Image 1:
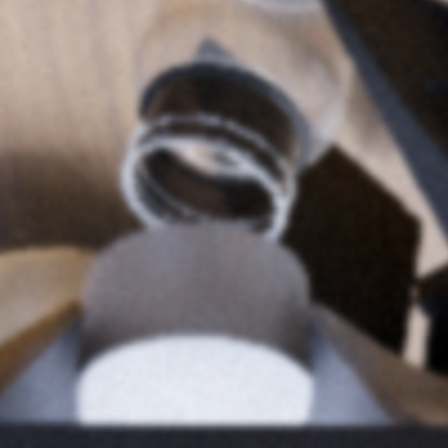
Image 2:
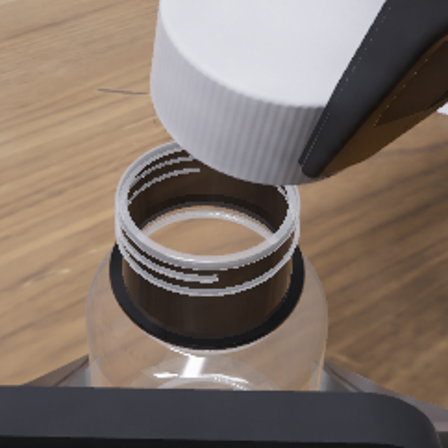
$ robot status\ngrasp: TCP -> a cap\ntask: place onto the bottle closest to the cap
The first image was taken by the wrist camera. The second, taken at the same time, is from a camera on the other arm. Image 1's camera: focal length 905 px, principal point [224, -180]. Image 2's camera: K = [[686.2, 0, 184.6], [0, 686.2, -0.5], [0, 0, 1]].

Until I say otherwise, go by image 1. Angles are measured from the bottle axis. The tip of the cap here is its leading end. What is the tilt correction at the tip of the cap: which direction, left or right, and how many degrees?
Right, 14.8°
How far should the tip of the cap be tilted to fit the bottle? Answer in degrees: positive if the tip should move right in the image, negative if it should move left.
+14.8°
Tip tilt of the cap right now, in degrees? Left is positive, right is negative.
+14.8°
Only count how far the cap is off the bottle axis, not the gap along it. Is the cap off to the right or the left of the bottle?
It's off to the right.
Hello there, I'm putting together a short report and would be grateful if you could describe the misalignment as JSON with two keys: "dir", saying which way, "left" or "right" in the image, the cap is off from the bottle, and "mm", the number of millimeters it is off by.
{"dir": "right", "mm": 4.4}
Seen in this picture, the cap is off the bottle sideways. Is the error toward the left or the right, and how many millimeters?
Toward the right, 4.4 mm
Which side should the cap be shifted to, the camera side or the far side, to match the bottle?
The far side, 7.7 mm.
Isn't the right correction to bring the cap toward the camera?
No
